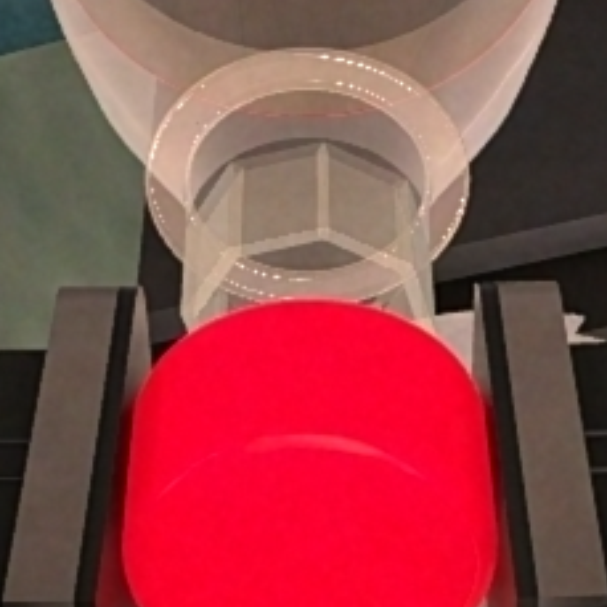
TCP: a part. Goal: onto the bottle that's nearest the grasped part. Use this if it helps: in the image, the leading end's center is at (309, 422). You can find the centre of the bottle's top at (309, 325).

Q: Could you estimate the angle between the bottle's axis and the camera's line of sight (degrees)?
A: 42
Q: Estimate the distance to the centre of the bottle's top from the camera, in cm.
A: 20.2 cm
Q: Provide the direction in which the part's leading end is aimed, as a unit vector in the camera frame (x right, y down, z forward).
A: [-0.02, -0.66, 0.75]
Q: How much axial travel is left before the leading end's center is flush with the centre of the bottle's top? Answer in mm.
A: 22 mm
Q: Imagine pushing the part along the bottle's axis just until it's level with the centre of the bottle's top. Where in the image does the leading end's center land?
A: (309, 249)
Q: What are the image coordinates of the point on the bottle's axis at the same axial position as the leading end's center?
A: (308, 499)
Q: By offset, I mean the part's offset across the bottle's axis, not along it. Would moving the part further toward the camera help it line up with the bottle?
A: No
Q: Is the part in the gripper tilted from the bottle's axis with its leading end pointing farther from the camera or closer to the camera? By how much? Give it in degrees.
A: 0 deg
